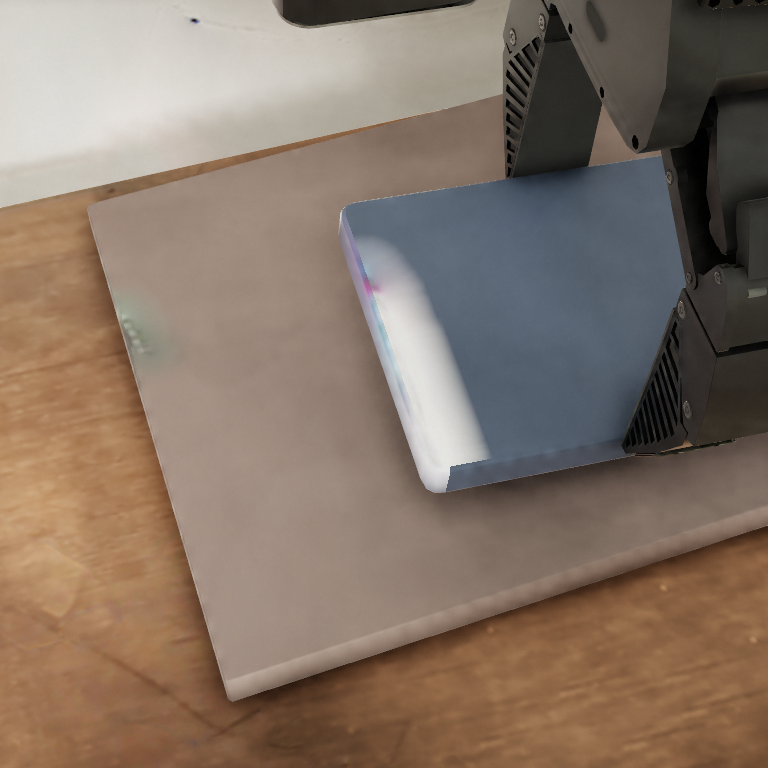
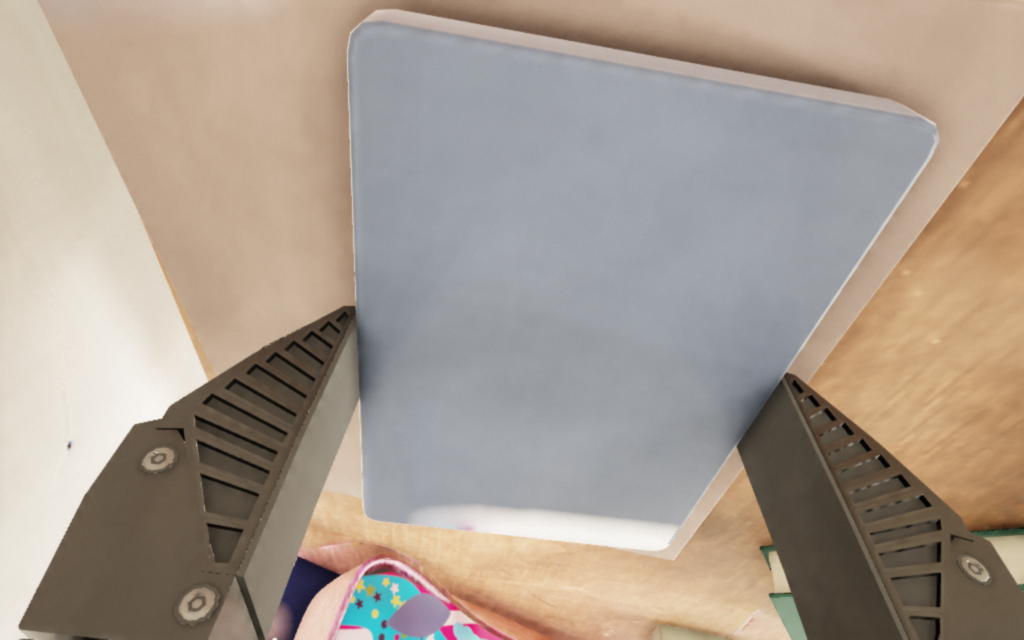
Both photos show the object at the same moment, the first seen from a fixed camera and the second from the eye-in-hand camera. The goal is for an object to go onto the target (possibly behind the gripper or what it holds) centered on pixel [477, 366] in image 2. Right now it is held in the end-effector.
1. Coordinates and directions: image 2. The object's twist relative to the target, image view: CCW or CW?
CW

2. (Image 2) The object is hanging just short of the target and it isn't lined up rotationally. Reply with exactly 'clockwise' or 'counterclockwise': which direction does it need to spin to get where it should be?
counterclockwise

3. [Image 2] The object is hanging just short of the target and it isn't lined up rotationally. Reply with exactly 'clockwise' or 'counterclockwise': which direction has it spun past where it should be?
clockwise

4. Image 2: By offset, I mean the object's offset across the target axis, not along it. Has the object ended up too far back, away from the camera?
No

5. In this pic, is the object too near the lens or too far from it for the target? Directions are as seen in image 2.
Too near

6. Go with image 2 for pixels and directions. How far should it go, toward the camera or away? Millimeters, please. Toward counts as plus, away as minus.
-31.1 mm

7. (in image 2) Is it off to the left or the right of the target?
right

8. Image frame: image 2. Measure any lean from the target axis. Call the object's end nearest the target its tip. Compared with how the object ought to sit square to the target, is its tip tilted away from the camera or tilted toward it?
Away from the camera

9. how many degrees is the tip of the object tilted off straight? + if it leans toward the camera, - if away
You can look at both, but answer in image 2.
-6°

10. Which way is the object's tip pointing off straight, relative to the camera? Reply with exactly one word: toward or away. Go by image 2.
away

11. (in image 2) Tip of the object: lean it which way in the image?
Right

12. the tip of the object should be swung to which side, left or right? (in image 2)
right

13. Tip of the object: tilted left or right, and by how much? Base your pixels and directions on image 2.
Left by 6°
